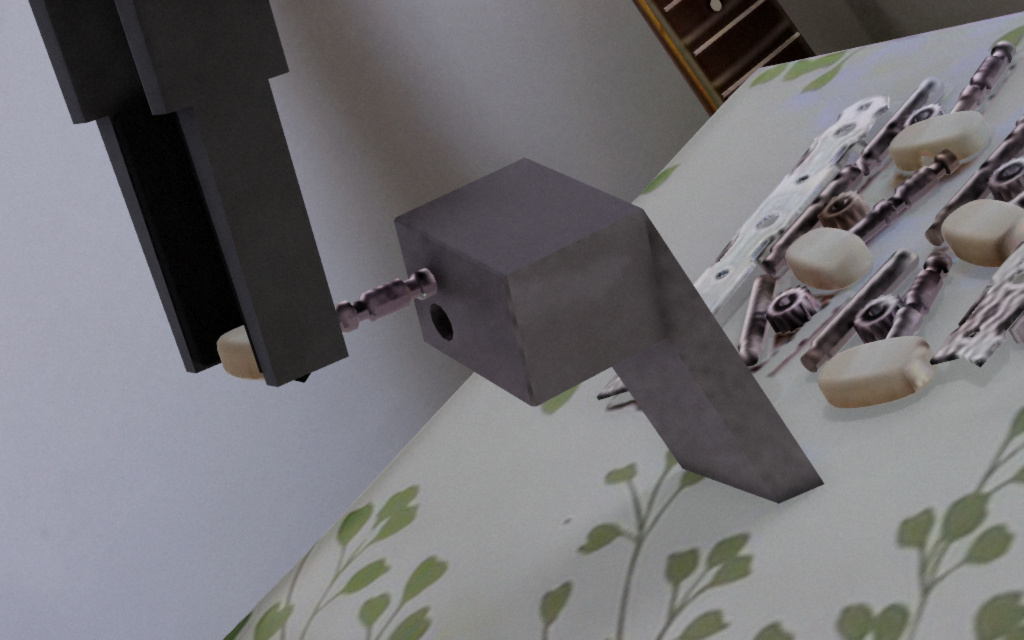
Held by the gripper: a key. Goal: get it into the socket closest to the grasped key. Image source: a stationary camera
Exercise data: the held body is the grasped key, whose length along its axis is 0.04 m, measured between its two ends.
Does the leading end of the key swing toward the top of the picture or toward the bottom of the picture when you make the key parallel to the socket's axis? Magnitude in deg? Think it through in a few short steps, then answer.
Leading end at [429, 281]
30 mm back along its center line: [281, 344]
If it were straight, that would be at [281, 353]
The difference has a component of 7.2 px toward the top of the picture
At about 5.96 px/mm, that's 7.2 / 5.96 = 1.2 mm
Its back end leans asin(1.2 / 30) = 2° that way, so its leading end points toward the bottom of the picture
Final answer: 2 degrees up
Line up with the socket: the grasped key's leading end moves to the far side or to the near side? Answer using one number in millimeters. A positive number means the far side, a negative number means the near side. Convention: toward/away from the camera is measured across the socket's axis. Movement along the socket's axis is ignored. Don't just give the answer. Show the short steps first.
Leading end at [429, 281], socket at [441, 322]
Gap along the axis ≈ 0.6 mm
Pushed straight in, it lands at [431, 280]
Its miss has a component of 9.9 px to the near side
Scale that way ≈ 2.2 px/mm
Offset = 9.9 / 2.2 = 4.5 mm
Final answer: +4.5
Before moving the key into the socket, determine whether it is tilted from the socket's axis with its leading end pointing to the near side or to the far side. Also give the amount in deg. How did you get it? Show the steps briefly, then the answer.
If it were straight, the key would be seen about 67° from end-on
It's seen about 63° from end-on
Its back end leans 67 - 63 = 4° to the near side, so its leading end points to the far side
Final answer: 4 degrees to the far side
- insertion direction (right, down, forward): [0.81, -0.41, 0.41]
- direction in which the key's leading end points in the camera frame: [0.80, -0.36, 0.47]
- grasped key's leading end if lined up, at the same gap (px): [438, 323]
